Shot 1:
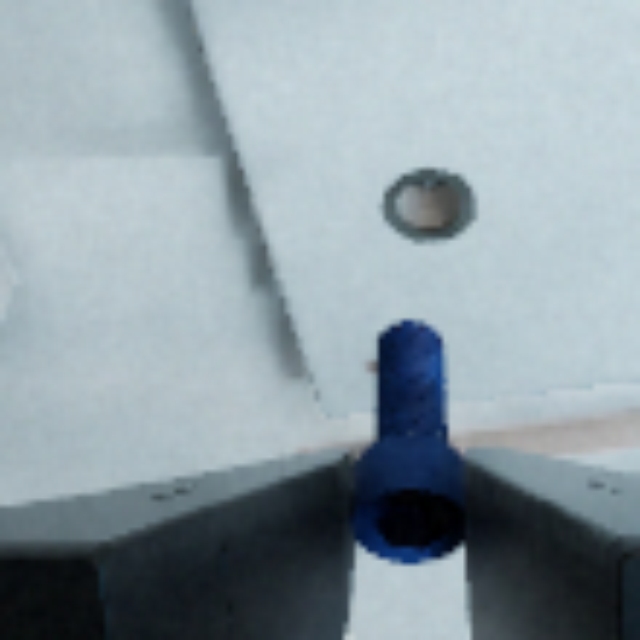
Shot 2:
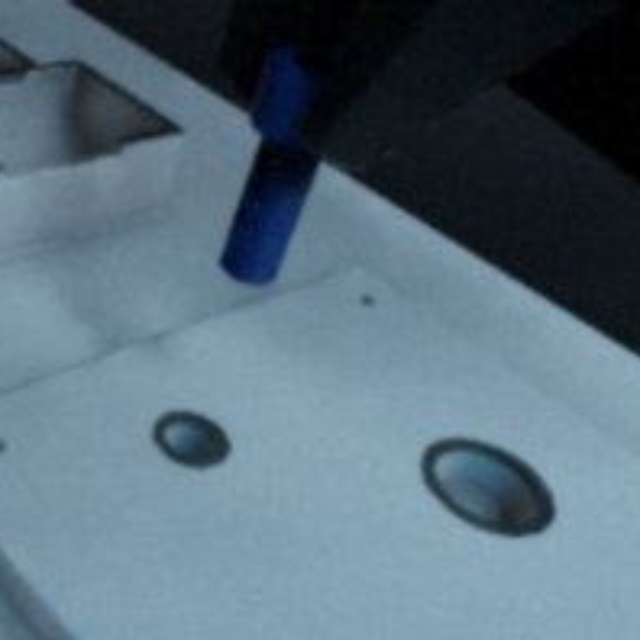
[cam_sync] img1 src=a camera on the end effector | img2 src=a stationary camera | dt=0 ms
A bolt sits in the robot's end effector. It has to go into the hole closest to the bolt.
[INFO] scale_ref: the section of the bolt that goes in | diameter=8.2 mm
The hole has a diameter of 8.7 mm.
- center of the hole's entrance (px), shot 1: (429, 206)
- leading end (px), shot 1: (410, 345)
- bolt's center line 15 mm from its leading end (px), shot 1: (410, 435)
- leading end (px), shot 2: (247, 270)
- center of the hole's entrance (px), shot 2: (191, 438)
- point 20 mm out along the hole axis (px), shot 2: (226, 339)
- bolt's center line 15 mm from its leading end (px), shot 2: (282, 170)
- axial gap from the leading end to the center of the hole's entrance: 30.0 mm
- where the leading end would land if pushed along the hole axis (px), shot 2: (193, 426)
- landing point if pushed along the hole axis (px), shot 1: (411, 195)
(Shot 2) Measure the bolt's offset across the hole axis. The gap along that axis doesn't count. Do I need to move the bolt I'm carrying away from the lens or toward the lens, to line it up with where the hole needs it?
I need to move it toward the lens.
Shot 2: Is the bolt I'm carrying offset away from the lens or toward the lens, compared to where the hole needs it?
It's offset away from the lens.
